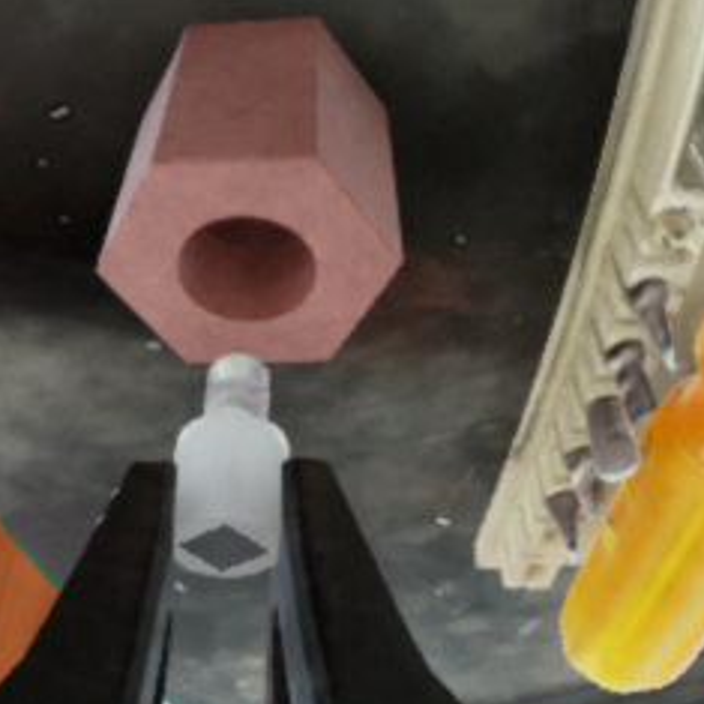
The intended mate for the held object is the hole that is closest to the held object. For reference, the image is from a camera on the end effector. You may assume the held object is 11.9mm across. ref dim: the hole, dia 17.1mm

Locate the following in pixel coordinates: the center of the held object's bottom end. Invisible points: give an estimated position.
[239, 373]
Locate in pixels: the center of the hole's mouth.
[246, 271]
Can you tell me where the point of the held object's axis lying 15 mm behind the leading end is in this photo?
[230, 473]
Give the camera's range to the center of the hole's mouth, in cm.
11.7 cm
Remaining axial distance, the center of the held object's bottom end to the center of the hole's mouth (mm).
12 mm
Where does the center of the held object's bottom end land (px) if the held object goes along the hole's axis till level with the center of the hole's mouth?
[246, 307]
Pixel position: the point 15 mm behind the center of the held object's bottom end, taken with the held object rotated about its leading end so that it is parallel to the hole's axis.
[227, 473]
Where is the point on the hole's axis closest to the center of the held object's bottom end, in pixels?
[239, 337]
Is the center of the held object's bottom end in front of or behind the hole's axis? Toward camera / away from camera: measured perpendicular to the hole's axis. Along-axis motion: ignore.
Behind
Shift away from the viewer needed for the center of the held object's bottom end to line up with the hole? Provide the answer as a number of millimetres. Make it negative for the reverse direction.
-6
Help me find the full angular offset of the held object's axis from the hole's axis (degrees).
1°
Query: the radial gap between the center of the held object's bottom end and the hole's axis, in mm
6 mm
